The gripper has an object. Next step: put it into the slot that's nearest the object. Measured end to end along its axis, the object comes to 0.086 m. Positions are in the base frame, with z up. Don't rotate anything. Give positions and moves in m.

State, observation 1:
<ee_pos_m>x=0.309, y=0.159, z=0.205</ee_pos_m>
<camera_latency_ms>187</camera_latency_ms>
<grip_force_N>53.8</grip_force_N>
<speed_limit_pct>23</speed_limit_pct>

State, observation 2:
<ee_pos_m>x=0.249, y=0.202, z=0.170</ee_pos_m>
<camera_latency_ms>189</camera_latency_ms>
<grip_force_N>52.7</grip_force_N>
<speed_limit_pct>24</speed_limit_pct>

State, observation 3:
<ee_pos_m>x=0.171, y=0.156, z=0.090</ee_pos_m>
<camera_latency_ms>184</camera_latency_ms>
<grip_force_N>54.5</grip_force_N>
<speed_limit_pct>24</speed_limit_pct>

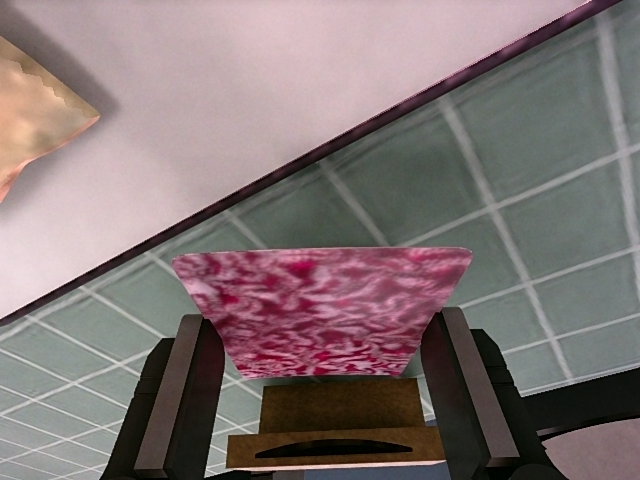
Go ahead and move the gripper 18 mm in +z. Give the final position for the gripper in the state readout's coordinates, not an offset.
x=0.171, y=0.156, z=0.108
